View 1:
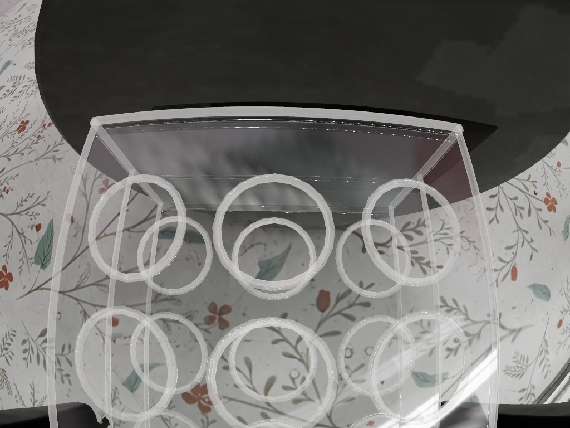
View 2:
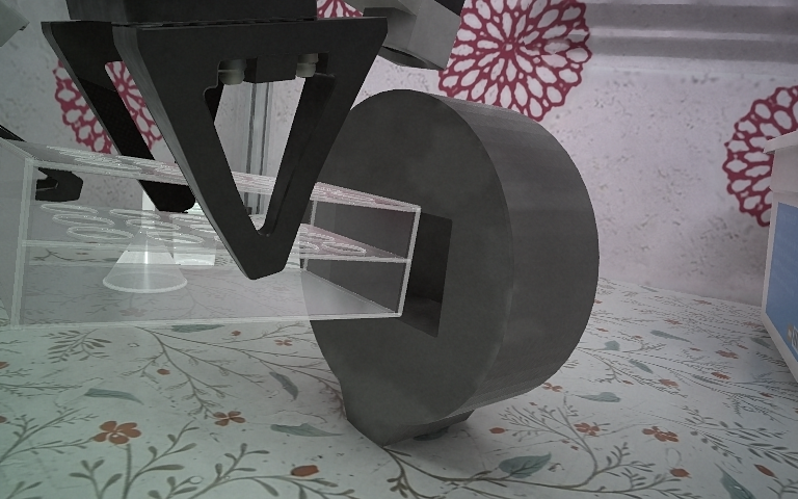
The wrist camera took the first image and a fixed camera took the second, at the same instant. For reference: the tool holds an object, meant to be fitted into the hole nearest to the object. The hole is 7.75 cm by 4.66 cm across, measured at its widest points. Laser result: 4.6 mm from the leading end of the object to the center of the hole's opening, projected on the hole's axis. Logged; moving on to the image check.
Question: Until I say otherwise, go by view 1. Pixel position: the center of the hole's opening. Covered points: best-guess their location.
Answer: (327, 158)
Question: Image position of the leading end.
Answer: (275, 167)
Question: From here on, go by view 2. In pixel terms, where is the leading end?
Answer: (356, 243)
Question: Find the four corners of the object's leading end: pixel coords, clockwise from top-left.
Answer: (319, 182), (422, 206), (402, 317), (305, 271)
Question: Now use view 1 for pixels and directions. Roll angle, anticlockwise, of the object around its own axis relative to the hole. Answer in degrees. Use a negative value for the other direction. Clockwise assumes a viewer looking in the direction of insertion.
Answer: 0
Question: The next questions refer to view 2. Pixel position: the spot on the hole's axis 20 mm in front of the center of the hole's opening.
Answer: (344, 259)
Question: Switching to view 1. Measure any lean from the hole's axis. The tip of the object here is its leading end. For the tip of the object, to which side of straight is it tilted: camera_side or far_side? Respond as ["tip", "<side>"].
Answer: ["tip", "far_side"]
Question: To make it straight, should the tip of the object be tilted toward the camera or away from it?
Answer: The tip should be tilted 5° toward the camera.
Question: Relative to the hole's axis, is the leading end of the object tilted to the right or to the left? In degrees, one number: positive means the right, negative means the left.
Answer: 0
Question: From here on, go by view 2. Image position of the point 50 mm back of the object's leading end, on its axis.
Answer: (251, 236)
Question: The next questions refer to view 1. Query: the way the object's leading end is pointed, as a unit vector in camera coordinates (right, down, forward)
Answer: [0.01, -0.94, 0.35]
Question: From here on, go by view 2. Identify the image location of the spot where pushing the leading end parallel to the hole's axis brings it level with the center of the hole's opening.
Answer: (365, 242)
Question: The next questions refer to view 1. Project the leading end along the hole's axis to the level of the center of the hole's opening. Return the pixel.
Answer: (276, 150)
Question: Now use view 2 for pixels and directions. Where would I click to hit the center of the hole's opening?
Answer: (382, 257)
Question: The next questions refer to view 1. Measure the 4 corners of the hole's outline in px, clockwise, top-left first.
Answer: (149, 106), (500, 126), (420, 192), (200, 188)
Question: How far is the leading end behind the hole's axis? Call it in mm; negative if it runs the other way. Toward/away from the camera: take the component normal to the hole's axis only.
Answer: -5.1
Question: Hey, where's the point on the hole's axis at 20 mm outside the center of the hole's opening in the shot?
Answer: (330, 233)
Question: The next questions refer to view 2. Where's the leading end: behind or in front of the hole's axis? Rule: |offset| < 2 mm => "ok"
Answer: behind
